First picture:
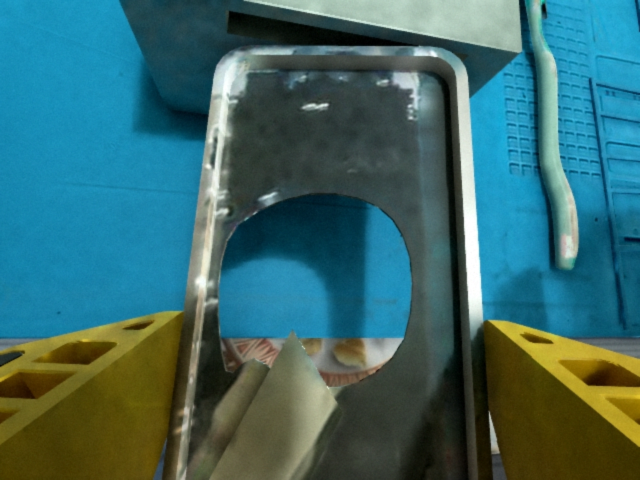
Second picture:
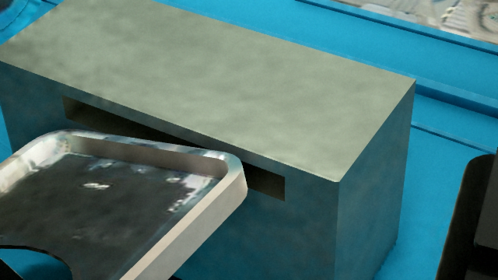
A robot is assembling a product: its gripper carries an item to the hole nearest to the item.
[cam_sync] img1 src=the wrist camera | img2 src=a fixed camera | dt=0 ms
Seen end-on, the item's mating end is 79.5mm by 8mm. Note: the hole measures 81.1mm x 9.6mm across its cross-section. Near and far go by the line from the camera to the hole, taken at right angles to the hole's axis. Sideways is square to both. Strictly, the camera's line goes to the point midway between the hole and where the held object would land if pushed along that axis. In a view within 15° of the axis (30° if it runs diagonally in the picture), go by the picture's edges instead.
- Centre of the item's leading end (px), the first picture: (339, 55)
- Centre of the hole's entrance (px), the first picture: (351, 44)
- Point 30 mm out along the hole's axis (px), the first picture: (349, 128)
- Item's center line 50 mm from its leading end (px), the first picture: (334, 197)
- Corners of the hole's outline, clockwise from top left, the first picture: (225, 10), (469, 54), (453, 72), (227, 33)
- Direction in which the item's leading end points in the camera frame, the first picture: [0.04, -0.97, 0.23]
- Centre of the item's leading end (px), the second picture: (149, 151)
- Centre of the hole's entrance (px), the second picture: (167, 145)
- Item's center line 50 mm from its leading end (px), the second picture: (36, 247)
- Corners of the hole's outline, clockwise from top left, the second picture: (61, 94), (284, 176), (284, 201), (66, 118)
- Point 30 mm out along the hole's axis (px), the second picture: (107, 205)
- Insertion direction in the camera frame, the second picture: [0.51, -0.56, 0.66]
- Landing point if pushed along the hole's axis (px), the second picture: (157, 143)
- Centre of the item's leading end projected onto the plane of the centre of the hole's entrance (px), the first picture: (339, 43)
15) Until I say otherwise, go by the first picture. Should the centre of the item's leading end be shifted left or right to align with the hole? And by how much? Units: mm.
Right, 3.7 mm
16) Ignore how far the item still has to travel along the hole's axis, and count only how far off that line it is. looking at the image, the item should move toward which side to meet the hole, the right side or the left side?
the right side
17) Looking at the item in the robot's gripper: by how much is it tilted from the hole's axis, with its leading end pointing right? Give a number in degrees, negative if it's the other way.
0
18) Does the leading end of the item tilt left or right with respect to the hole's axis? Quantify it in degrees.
0 degrees
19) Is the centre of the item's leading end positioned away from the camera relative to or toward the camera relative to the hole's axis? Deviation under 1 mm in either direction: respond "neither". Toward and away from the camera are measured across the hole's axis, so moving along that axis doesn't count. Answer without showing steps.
neither
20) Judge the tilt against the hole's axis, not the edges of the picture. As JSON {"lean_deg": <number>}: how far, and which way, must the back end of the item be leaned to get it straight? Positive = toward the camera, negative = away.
{"lean_deg": -4}
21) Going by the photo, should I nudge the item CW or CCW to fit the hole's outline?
Nudge it 14° CW.
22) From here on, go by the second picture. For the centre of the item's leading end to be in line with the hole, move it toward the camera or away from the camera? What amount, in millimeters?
Toward, 2.8 mm
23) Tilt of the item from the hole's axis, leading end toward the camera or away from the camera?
Away
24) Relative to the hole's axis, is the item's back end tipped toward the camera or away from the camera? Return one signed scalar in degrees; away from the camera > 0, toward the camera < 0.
-2
